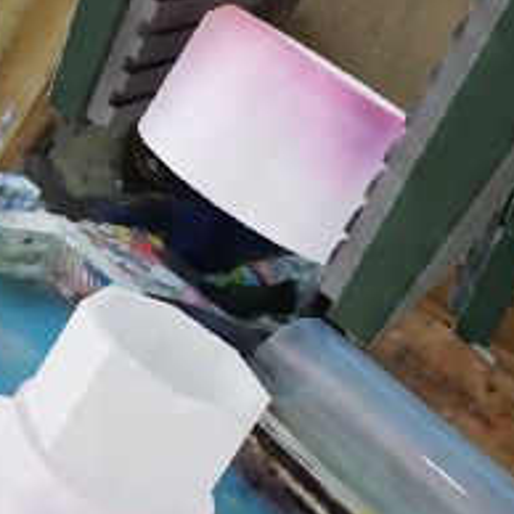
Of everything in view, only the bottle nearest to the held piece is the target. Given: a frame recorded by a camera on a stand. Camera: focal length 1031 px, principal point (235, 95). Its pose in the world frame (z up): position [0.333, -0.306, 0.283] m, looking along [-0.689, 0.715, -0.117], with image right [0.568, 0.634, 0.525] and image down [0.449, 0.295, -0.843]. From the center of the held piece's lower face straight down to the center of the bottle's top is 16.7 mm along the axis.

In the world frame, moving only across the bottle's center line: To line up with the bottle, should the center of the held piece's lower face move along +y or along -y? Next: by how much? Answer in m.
-y, 0.002 m

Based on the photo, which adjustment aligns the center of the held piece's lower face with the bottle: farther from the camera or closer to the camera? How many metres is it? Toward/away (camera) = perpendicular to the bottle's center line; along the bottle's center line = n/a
closer, 0.006 m

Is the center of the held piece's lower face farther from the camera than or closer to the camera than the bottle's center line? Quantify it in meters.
farther, 0.006 m

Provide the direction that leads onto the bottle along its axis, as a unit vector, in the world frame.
[0.00, 0.00, -1.00]

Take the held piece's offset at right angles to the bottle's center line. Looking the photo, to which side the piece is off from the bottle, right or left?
Left

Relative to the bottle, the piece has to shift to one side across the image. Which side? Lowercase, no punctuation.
right

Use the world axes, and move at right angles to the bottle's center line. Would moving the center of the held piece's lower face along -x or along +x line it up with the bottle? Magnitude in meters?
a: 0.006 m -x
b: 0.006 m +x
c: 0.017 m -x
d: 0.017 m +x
b

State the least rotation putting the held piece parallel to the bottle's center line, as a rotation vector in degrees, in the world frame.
[0, 0, 0]

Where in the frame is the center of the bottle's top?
(179, 350)

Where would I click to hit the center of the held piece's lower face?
(245, 191)

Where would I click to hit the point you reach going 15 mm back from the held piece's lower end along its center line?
(322, 73)

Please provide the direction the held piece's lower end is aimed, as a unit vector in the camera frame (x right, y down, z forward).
[-0.53, 0.84, 0.12]

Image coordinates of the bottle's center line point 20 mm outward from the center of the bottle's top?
(282, 188)

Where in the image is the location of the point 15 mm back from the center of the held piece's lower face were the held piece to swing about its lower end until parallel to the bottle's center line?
(321, 72)
